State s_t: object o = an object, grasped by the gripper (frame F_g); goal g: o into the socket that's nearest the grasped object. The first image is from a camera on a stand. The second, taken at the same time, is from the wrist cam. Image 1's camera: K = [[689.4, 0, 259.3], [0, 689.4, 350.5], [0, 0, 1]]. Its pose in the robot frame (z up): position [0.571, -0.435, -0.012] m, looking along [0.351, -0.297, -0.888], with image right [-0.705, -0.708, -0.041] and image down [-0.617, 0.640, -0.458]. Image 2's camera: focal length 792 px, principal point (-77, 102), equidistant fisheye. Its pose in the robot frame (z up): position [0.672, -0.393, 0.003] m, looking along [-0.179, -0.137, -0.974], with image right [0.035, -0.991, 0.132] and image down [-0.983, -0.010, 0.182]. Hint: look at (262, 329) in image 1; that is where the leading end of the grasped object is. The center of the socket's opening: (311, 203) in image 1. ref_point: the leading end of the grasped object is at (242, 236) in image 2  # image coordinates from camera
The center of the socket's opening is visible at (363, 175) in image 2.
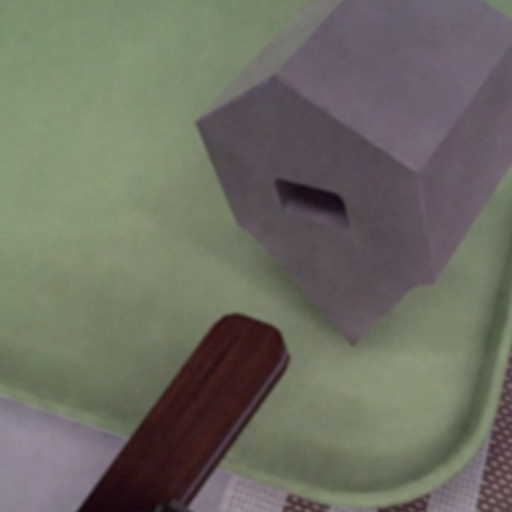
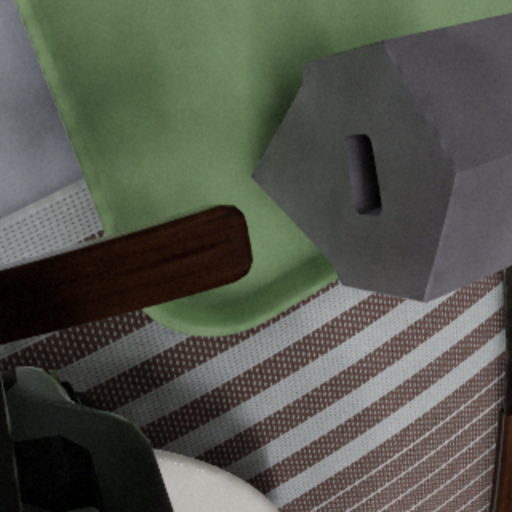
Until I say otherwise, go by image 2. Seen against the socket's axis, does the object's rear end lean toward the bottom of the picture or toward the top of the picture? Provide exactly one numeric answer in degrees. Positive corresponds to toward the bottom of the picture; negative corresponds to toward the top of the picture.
1
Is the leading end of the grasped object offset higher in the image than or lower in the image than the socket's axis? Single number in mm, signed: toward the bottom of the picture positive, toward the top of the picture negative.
5
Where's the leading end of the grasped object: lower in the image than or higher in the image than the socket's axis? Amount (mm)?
5 mm lower
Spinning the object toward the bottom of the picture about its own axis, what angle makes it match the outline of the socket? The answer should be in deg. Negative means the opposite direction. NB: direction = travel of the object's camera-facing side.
0
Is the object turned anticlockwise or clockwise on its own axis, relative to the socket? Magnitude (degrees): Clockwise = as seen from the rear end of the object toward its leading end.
0 degrees
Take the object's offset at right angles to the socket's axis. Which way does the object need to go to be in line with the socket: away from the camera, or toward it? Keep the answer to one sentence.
It needs to go toward the camera.
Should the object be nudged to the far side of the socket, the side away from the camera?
No
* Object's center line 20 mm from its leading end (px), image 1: (204, 410)
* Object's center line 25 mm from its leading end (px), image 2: (131, 269)
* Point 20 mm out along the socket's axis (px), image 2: (287, 197)
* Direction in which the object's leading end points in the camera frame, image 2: [0.97, -0.21, 0.10]
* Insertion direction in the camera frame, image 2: [0.98, -0.19, 0.10]
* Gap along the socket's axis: 30 mm
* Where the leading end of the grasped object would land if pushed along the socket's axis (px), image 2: (355, 202)
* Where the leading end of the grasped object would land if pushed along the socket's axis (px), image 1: (339, 225)
